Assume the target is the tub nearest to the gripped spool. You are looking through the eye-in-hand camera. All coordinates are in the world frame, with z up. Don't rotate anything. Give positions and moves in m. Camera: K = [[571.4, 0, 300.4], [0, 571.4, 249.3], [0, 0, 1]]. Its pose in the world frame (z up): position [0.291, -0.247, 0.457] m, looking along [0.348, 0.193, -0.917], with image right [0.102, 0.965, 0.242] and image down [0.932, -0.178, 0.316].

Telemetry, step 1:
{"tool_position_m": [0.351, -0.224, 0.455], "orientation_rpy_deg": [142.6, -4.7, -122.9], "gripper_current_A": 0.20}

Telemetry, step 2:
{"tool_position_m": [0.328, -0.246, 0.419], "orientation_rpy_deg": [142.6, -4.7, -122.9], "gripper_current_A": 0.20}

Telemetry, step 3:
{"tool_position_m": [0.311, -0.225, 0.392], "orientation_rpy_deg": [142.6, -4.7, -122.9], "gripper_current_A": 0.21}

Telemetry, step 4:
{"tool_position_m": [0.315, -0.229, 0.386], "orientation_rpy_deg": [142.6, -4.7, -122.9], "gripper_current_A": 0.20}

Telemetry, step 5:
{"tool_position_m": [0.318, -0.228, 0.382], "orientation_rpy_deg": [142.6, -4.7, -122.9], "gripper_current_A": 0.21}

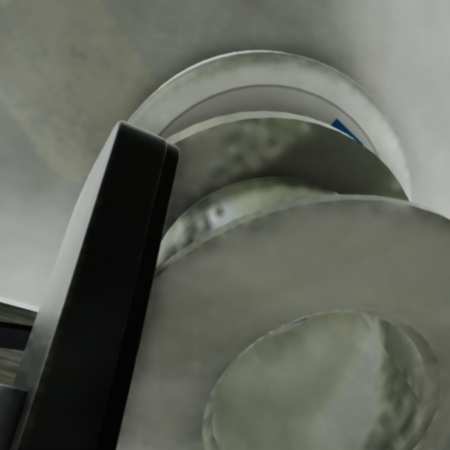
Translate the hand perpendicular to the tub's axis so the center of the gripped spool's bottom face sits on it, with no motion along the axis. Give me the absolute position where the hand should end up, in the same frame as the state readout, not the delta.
[0.316, -0.224, 0.382]

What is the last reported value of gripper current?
0.21 A

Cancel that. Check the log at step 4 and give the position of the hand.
[0.315, -0.229, 0.386]
